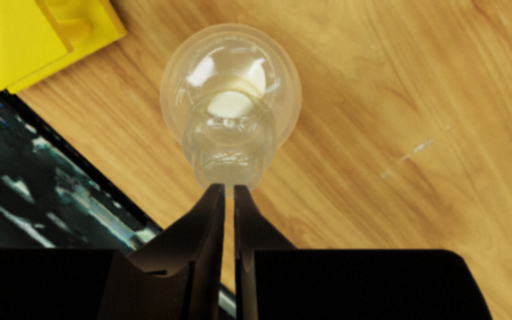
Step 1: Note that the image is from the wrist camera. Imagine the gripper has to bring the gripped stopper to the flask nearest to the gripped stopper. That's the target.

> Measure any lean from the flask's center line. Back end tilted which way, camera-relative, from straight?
Away from the camera.
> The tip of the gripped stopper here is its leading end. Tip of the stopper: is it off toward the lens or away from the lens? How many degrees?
Toward the lens, 21°
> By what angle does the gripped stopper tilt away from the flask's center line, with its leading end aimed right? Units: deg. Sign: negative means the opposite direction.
+1
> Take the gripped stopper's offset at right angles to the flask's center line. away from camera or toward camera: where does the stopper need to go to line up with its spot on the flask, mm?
toward camera, 1 mm
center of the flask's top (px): [231, 115]
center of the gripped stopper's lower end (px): [230, 127]
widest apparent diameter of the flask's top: 64 px
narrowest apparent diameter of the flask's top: 61 px
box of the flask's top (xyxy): [199, 83, 263, 146]
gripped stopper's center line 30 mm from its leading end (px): [228, 178]
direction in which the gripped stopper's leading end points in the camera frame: [-0.02, -0.69, 0.72]
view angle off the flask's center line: 16°
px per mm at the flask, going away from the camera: 2.1
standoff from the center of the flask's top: 15 mm
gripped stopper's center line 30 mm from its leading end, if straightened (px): [229, 153]
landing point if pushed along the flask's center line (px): [230, 117]
